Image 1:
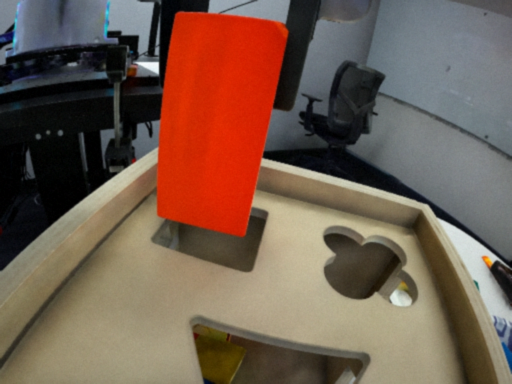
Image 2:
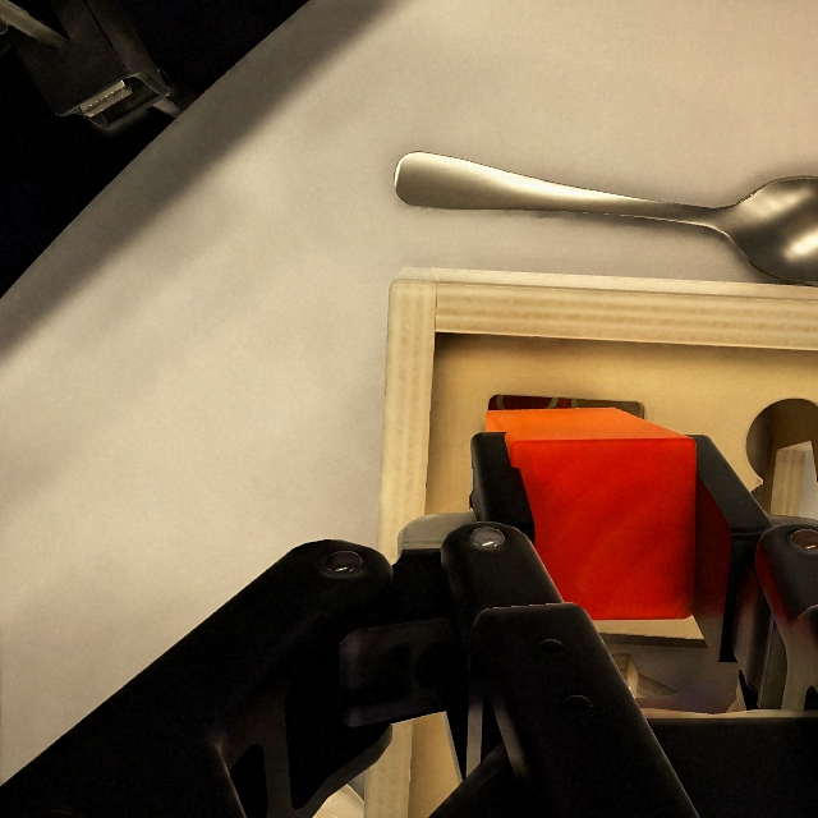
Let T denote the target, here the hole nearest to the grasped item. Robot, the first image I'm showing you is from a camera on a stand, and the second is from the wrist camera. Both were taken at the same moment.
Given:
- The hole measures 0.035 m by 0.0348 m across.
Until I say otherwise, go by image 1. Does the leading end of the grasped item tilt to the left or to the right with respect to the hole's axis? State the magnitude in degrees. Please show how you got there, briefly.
Leading end at (210, 206)
50 mm back along its center line: (232, 58)
If it were straight, that would be at (229, 57)
The difference has a component of 2.4 px to the right
At about 3.5 px/mm, that's 2.4 / 3.5 = 0.7 mm
Its rear end leans asin(0.7 / 50) = 1° that way, so its leading end points to the left
Answer: Left, 1 degree
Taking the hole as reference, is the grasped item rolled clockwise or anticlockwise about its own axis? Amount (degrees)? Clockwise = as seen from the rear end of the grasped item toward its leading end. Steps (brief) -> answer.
Across its leading end, its midline runs from (172, 197) to (249, 215)
Matched to the hole, that would run from (174, 196) to (249, 216)
So it's rolled about 5° anticlockwise
Answer: Anticlockwise, 5 degrees
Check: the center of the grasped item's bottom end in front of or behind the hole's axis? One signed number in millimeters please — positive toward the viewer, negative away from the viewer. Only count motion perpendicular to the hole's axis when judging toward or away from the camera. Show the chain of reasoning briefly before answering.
Image 1: leading end at (210, 206), hole at (215, 225)
Image 2: leading end at (552, 474), hole at (561, 474)
Let g be the gap along the axis, d the offset away from image 1's camera, and s the offset to the right in image 1
s ≈ -2.5 mm
In image 1 it looks 6.4 mm out along the axis: 0.77 g + 0.63 d + 0.01 s = 6.4
In image 2 it looks -1.1 mm out along the axis: 0.27 g - 0.9 d + 0.33 s = -1.1
Solving: g = 6.5 mm, d = 2.3 mm
Answer: -2.3
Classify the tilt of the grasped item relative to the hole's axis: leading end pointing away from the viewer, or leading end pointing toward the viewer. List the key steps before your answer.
If it were straight, the grasped item would be seen about 55° from end-on
It's seen about 60° from end-on
Its rear end leans 60 - 55 = 5° away from the viewer, so its leading end points toward the viewer
Answer: Toward
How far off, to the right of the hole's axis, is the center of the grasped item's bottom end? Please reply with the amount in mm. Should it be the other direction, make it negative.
-2.5
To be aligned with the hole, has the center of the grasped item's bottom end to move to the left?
No
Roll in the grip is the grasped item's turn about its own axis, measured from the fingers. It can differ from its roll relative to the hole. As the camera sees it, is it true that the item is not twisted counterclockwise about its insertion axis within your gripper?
No
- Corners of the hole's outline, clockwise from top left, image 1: (190, 190), (269, 211), (251, 273), (148, 240)
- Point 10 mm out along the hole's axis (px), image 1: (217, 202)
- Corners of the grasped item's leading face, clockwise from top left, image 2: (484, 410), (617, 405), (619, 538), (488, 542)
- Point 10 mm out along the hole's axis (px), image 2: (568, 485)
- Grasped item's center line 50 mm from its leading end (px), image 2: (592, 518)
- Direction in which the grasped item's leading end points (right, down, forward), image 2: [0.01, -0.08, 1.00]
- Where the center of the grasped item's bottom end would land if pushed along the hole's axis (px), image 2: (548, 467)
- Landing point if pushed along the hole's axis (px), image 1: (208, 220)
